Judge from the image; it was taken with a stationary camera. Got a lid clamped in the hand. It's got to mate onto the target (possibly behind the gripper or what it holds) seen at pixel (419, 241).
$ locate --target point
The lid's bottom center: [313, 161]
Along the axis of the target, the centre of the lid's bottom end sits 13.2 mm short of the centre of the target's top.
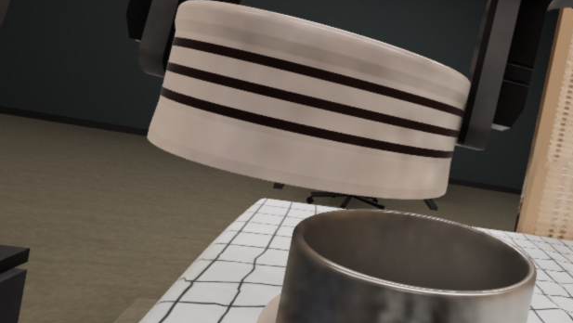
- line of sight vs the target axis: 73°
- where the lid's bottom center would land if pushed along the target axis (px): [302, 216]

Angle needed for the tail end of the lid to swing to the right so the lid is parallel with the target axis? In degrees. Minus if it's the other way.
-2

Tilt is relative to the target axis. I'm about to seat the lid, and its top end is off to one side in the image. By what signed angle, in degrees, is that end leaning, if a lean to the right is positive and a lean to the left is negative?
2°

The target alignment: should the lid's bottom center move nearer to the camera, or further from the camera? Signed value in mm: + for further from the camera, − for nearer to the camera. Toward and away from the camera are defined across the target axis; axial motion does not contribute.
-6

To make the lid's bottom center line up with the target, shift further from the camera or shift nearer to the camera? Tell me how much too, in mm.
nearer, 6 mm

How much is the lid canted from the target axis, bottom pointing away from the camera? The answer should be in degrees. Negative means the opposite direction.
-1
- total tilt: 3°
